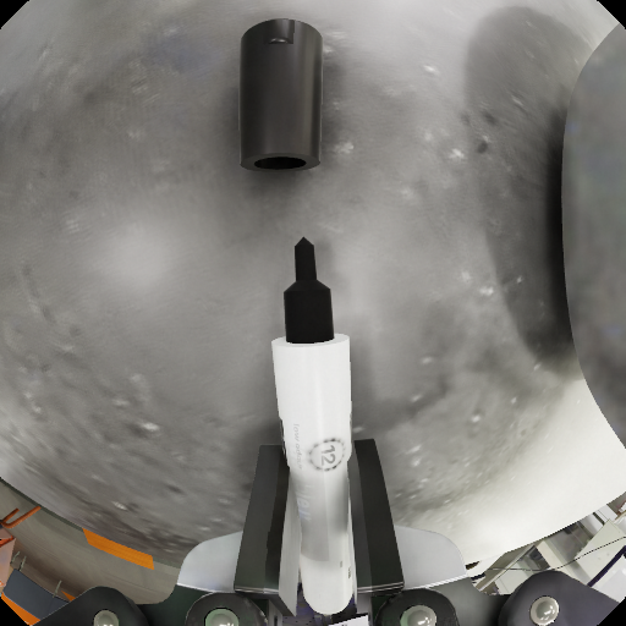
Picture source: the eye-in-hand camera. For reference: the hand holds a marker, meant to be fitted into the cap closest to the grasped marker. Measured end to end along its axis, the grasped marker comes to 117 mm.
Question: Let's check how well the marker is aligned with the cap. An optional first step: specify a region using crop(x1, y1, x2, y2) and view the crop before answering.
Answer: crop(130, 70, 470, 410)
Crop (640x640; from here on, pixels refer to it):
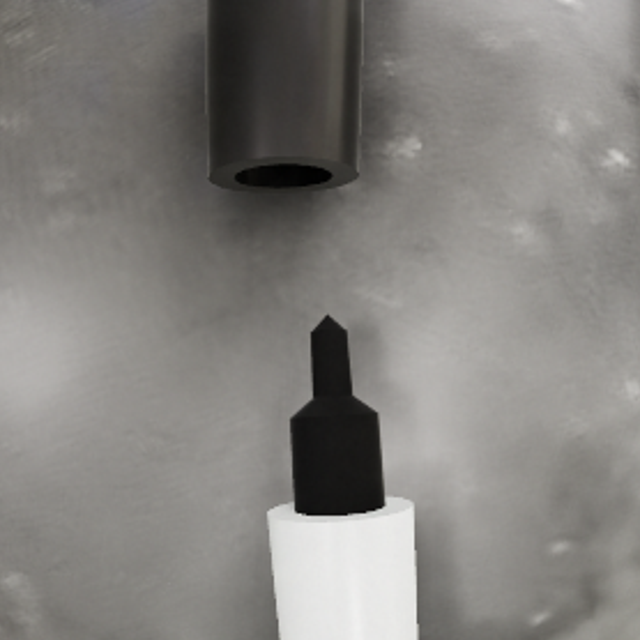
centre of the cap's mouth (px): x=283, y=176
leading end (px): x=327, y=313
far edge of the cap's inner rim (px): x=285, y=187
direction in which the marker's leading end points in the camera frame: [-0.06, -0.99, -0.08]
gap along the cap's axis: 0.015 m
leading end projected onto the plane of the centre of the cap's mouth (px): x=326, y=177
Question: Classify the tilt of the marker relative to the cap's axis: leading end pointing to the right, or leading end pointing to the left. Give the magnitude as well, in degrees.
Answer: 2° left
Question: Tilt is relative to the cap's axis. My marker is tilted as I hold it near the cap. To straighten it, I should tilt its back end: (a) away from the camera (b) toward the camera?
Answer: a
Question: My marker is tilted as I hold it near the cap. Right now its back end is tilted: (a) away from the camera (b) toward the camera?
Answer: b
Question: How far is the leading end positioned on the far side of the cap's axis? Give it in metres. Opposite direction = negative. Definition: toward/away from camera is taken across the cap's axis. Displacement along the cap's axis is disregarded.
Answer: 0.000
